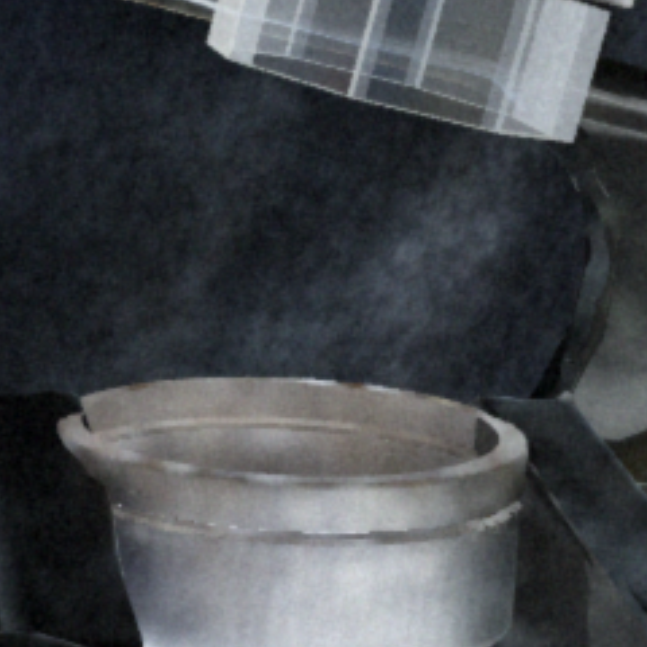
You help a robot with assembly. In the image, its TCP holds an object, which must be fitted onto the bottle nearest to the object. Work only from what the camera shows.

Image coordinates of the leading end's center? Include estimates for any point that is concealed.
x=288, y=425
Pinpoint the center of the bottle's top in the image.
x=385, y=91
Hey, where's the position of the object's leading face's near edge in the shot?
x=273, y=481
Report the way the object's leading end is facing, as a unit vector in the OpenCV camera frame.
[0.01, -0.99, -0.13]
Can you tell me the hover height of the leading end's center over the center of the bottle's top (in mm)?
20.8 mm
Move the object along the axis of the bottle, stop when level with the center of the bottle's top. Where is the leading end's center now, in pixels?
x=378, y=96
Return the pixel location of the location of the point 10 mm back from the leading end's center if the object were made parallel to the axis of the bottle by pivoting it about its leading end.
x=245, y=578
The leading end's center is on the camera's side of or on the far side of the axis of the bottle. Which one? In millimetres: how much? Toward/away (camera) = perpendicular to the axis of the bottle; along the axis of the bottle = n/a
Can't tell exactly from this view: somewhere between 7.0 mm to the camera's side and 3.0 mm to the far side. A closer look or another angle would help.
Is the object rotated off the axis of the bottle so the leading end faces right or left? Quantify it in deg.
Left, 13 degrees
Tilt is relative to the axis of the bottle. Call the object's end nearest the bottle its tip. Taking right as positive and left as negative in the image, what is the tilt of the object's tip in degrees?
-13°
